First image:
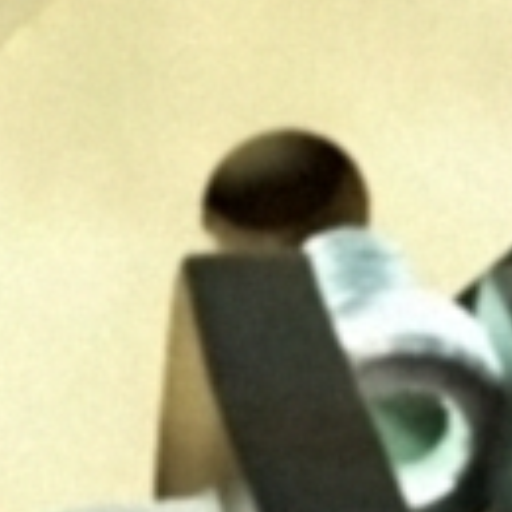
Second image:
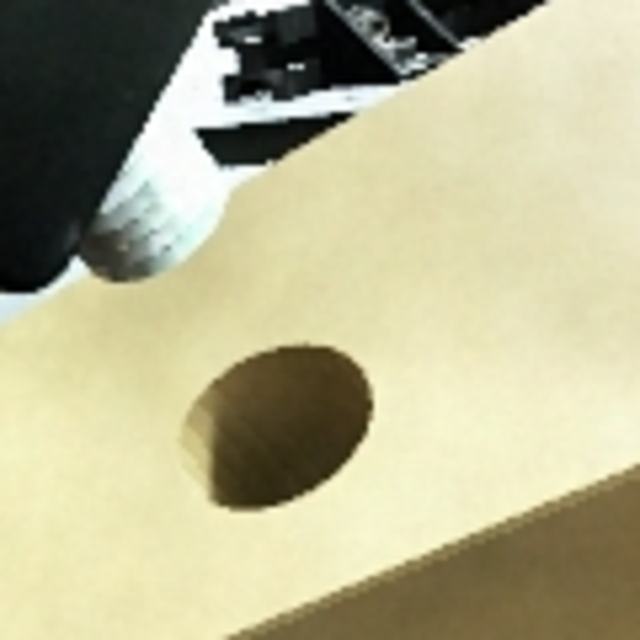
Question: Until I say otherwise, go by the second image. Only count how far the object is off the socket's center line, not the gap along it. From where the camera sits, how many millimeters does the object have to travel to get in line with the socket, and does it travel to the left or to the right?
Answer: 2 mm, to the left

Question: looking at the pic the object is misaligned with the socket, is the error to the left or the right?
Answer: to the right

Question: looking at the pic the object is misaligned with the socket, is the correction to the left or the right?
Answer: to the left

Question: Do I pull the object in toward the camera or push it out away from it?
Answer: Push it out away from the camera, 1 mm.

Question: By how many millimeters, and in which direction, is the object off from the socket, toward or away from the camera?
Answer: 1 mm toward the camera

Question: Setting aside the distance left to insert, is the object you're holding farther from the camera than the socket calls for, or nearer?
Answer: Nearer
